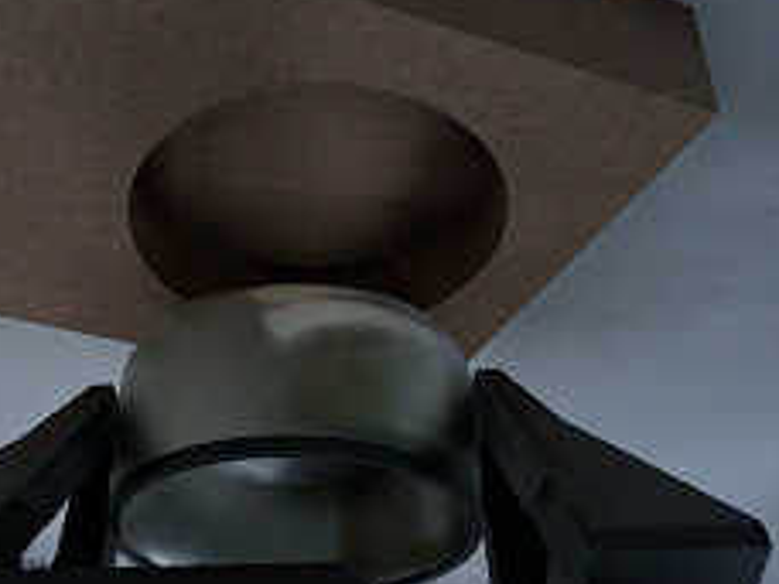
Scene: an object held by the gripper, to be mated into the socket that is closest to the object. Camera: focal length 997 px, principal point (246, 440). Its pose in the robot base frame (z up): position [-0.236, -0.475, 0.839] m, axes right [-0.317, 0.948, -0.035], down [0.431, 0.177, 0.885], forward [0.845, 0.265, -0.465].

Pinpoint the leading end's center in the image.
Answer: (295, 368)
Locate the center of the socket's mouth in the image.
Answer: (315, 229)
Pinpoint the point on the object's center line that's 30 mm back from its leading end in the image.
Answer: (293, 499)
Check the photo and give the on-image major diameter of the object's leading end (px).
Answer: 310 px
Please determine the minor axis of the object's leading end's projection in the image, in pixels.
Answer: 171 px
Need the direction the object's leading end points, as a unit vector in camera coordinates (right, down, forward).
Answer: [0.04, -0.88, 0.48]
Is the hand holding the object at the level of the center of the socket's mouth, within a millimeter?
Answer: no
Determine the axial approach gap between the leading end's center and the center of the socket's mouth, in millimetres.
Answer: 15 mm
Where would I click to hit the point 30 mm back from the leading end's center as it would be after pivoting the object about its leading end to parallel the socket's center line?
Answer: (293, 500)
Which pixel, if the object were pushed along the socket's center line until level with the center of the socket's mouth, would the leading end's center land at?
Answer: (296, 308)
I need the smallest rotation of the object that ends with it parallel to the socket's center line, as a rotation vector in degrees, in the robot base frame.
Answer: [0, 1, 0]
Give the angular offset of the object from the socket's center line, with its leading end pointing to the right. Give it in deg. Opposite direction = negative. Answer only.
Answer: 0
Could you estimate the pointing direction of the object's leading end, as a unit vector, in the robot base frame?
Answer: [0.01, 0.01, -1.00]
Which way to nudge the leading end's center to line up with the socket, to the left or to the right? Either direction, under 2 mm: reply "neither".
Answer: right
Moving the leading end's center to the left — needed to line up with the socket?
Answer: no
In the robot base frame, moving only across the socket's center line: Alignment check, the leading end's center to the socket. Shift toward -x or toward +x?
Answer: -x
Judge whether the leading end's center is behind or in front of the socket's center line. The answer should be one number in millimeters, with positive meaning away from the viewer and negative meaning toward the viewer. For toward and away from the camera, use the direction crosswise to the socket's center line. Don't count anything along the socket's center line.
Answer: 26
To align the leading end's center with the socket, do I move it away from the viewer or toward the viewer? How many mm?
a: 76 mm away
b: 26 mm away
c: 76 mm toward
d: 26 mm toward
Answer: d
